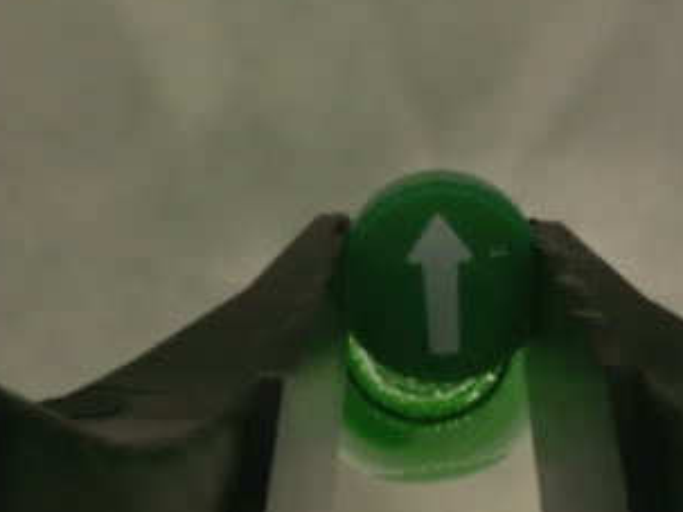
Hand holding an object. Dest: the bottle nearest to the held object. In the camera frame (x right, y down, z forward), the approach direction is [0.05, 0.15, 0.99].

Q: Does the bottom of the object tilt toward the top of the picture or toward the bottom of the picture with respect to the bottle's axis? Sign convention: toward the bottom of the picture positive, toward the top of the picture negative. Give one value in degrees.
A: -20
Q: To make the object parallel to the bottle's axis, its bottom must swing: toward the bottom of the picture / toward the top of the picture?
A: Down
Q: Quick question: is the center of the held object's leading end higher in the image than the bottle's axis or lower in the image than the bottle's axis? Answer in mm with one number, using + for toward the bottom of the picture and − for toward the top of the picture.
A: -8.6
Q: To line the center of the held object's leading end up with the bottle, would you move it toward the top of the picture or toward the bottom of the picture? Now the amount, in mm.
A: 8.6 mm down
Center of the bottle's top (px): (426, 328)
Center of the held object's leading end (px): (439, 267)
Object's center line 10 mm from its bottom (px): (440, 282)
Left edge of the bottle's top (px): (348, 329)
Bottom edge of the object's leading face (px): (439, 361)
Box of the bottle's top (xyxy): [349, 252, 503, 406]
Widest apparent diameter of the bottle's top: 157 px
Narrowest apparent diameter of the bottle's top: 153 px
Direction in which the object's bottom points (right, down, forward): [0.05, -0.20, 0.98]
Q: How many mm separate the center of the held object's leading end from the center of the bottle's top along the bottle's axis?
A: Can't tell exactly when looking along the axis: about 2 to 18 mm. A look from the side would help.
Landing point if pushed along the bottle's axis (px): (437, 275)
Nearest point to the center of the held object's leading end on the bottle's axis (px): (426, 324)
